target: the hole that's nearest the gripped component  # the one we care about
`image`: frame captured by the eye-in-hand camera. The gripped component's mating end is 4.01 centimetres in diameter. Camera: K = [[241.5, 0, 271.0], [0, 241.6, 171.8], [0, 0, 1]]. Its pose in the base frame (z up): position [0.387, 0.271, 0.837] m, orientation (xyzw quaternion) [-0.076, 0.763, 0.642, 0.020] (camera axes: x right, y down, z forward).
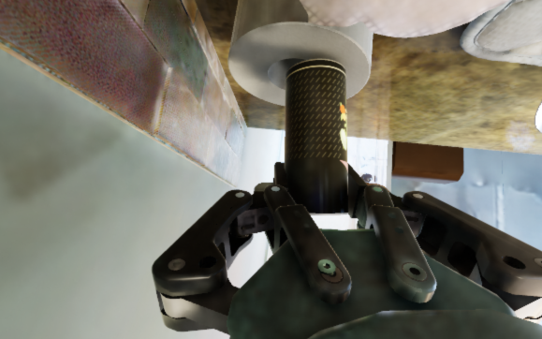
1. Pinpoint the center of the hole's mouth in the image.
(296, 77)
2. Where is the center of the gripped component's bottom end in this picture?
(315, 75)
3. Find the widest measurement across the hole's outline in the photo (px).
59
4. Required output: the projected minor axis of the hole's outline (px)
34
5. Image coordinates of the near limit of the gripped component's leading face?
(318, 57)
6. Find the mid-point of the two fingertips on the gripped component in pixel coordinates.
(310, 174)
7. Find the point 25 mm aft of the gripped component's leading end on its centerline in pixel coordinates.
(315, 111)
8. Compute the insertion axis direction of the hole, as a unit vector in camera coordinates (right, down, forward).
[0.13, -0.98, 0.17]
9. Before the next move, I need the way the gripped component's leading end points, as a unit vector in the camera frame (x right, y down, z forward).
[0.01, -0.99, 0.11]
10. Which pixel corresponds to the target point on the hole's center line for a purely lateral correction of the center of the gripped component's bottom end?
(296, 81)
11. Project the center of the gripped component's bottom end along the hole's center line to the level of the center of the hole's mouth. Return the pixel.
(315, 71)
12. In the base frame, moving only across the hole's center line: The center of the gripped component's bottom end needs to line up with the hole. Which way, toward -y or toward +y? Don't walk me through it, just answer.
+y
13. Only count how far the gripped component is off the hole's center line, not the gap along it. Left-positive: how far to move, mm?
12.4 mm
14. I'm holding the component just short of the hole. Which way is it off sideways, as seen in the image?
Right.
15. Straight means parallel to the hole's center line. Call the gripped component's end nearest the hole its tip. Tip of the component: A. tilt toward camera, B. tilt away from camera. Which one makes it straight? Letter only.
B
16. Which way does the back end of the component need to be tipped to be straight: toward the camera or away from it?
The back end needs to be tipped toward the camera.
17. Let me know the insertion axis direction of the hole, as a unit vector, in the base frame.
[0.00, 0.00, -1.00]
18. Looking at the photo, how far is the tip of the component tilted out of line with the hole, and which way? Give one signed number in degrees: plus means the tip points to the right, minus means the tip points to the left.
-6.7°
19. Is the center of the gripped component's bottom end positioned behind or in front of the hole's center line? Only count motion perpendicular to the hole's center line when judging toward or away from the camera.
In front
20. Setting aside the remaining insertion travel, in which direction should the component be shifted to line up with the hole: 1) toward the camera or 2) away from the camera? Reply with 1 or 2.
2
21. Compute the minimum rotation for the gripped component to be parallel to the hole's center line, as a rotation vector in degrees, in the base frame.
[3, 7, 0]
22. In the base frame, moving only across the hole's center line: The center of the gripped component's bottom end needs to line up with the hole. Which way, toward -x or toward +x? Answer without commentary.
+x
